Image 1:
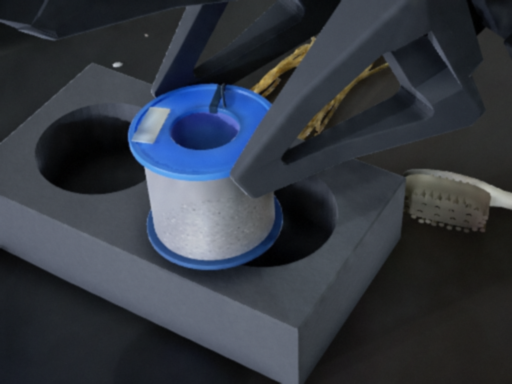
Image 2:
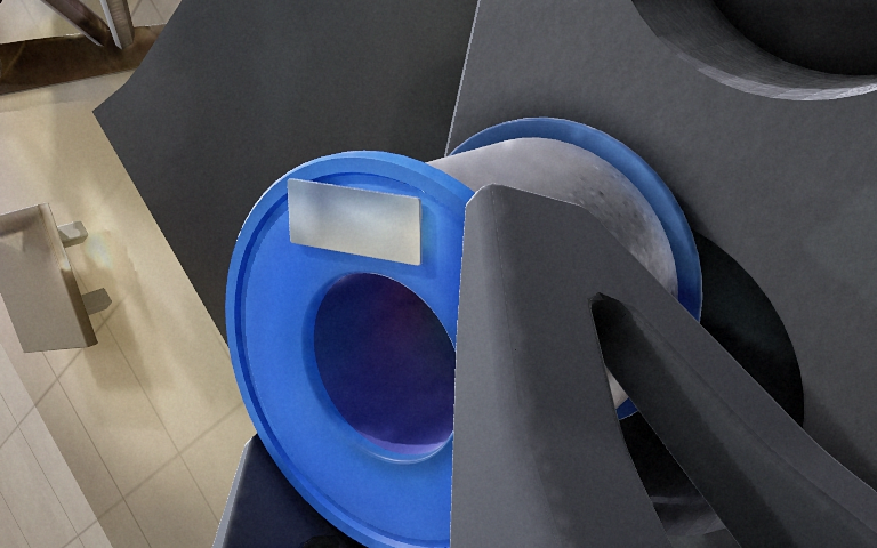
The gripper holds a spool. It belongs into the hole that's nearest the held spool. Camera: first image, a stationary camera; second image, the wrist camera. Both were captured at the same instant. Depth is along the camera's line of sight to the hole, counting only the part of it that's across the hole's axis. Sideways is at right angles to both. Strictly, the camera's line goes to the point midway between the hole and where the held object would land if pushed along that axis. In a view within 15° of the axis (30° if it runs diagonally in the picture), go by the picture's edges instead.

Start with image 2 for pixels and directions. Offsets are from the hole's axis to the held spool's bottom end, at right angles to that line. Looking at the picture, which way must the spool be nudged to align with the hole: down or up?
Down
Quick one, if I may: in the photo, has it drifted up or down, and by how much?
Up, 19 mm
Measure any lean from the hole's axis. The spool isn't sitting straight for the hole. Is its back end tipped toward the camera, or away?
Toward
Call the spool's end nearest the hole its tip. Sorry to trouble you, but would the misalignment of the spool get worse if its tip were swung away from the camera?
Yes
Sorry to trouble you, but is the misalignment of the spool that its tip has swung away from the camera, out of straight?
Yes
